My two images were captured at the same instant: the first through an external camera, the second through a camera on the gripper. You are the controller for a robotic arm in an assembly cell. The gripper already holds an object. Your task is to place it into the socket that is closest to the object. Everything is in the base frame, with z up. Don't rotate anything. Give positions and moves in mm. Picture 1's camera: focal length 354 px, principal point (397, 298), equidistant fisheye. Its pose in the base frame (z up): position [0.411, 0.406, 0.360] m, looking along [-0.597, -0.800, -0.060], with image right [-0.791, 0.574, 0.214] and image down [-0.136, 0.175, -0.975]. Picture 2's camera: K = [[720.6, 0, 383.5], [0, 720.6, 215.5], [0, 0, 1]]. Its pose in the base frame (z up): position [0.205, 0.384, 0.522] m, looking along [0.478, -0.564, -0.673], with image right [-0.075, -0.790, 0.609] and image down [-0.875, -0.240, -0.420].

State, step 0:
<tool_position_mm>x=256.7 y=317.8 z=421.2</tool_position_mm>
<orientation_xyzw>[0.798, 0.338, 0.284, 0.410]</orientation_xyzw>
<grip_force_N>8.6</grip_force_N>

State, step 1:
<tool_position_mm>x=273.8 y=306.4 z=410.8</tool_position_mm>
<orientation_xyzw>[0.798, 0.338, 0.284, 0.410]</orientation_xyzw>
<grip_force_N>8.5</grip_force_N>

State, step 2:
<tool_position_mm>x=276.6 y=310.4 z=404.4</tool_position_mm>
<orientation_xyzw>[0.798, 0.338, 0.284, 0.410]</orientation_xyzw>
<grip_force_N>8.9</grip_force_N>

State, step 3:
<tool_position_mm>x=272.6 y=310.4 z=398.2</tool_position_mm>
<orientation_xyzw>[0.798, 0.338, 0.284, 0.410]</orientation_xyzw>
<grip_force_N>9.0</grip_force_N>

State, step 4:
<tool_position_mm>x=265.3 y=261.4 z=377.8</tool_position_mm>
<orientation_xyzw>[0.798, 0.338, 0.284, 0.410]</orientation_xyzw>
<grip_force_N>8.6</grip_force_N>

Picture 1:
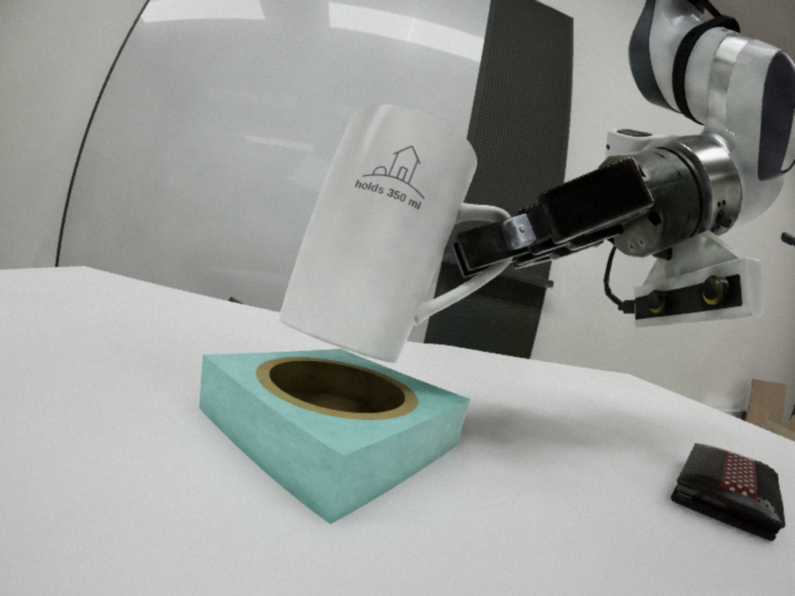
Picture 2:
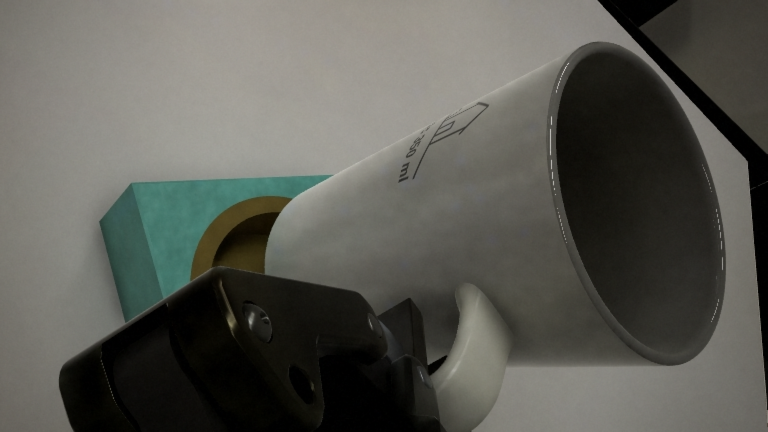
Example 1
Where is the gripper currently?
x=265.3 y=261.4 z=377.8
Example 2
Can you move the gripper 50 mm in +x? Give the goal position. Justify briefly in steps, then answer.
Now at x=265.3 y=261.4 z=377.8
Move by x=50.0 y=0.0 z=0.0
x: 265.3 + 50.0 = 315.3
y: 261.4 + 0.0 = 261.4
z: 377.8 + 0.0 = 377.8
=> x=315.3 y=261.4 z=377.8
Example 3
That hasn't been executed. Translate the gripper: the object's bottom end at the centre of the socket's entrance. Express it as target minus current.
x=-2.7 y=4.6 z=-22.9
